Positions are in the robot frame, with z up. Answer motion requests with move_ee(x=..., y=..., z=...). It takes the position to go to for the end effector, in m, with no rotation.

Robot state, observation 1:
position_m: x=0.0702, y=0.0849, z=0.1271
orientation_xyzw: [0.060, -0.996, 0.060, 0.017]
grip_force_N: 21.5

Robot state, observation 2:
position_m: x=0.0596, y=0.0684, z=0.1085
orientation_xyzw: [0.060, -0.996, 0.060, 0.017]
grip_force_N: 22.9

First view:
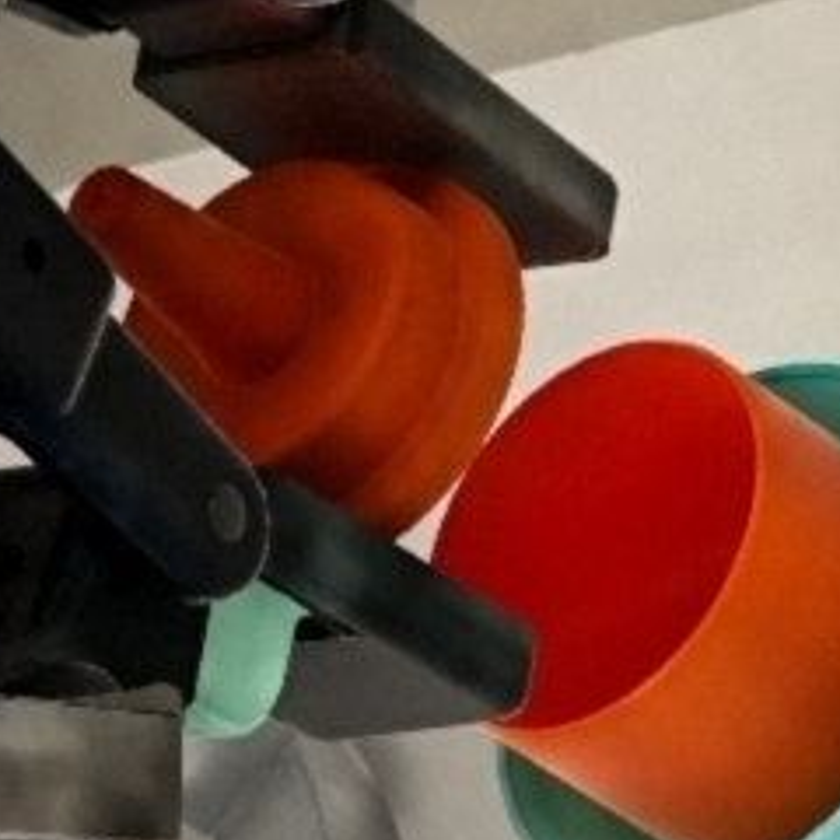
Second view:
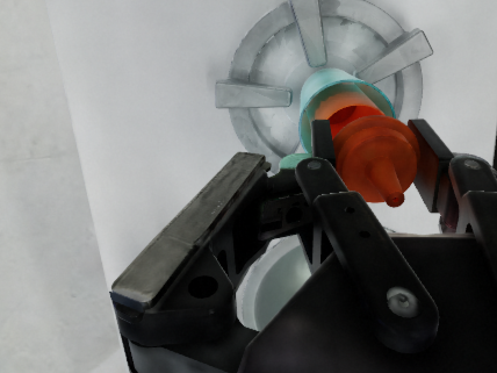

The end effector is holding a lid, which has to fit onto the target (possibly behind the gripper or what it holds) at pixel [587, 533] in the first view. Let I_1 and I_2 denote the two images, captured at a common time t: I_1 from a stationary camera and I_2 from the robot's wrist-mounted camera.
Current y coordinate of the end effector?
0.0684
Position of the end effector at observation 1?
x=0.0702, y=0.0849, z=0.1271
